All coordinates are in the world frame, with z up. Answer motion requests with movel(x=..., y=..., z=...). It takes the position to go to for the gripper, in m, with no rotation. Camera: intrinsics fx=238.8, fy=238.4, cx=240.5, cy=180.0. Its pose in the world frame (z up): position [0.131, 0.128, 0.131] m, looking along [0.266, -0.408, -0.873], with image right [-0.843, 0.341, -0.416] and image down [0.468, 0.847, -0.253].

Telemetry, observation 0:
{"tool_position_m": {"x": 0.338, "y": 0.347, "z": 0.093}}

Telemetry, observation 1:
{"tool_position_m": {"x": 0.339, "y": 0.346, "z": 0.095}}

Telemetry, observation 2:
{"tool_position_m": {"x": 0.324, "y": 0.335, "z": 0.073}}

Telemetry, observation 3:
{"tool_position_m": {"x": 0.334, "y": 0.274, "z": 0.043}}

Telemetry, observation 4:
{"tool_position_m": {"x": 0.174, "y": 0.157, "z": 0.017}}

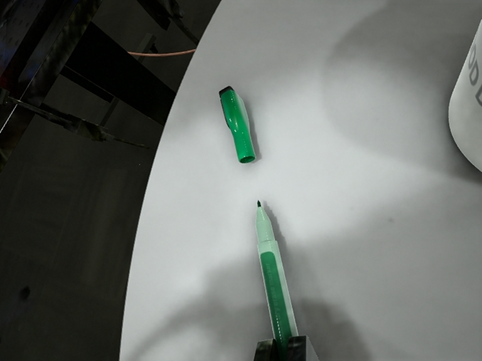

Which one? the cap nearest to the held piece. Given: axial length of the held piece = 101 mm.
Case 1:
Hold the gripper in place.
movel(x=0.174, y=0.157, z=0.017)
